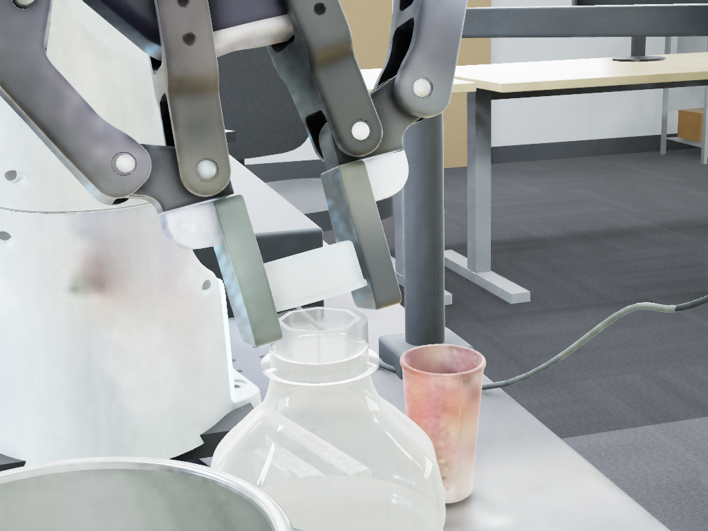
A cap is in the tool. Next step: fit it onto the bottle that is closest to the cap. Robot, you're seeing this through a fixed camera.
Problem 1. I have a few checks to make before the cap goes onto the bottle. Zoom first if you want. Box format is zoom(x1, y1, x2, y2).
zoom(220, 220, 370, 370)
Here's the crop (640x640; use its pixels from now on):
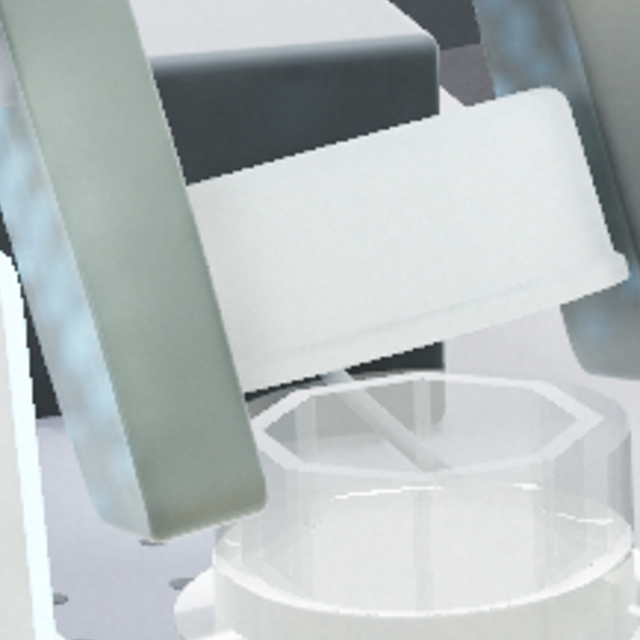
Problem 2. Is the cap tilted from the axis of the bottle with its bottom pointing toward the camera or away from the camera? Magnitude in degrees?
13° toward
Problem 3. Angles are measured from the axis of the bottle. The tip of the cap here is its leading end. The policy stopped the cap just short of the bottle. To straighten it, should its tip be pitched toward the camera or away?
Its tip should be pitched away from the camera.
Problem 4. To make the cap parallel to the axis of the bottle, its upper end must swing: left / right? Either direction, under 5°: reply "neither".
Right
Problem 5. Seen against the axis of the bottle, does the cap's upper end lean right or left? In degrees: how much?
13° left
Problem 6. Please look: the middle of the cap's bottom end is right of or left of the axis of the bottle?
Left
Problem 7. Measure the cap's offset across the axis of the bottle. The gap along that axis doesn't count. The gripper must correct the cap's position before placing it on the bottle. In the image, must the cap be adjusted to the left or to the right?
To the right
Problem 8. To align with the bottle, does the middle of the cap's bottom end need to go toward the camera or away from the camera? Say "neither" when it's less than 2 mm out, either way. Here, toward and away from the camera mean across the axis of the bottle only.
neither
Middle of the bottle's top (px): (420, 424)
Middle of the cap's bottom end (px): (404, 338)
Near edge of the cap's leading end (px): (390, 355)
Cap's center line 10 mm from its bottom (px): (358, 177)
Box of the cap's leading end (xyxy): [170, 272, 636, 406]
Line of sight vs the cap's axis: 87°
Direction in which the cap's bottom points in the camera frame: [0.27, 0.96, 0.03]
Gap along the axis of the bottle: 5.3 mm
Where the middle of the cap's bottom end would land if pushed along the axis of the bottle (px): (407, 423)
